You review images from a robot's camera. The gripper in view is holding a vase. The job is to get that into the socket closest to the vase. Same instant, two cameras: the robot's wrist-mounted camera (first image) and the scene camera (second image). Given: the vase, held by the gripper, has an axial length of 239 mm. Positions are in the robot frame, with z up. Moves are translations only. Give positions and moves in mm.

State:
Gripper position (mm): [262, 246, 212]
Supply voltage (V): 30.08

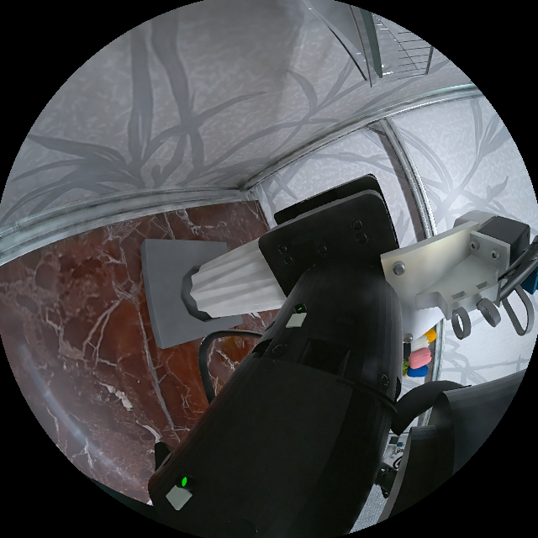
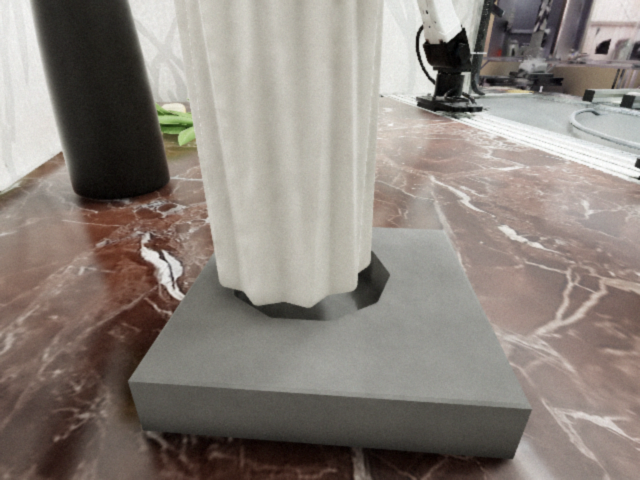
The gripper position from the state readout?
[262, 246, 212]
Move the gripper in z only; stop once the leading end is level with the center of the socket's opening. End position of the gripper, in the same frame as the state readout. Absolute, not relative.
[262, 246, 207]
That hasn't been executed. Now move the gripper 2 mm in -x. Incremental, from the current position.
[-2, 0, 0]
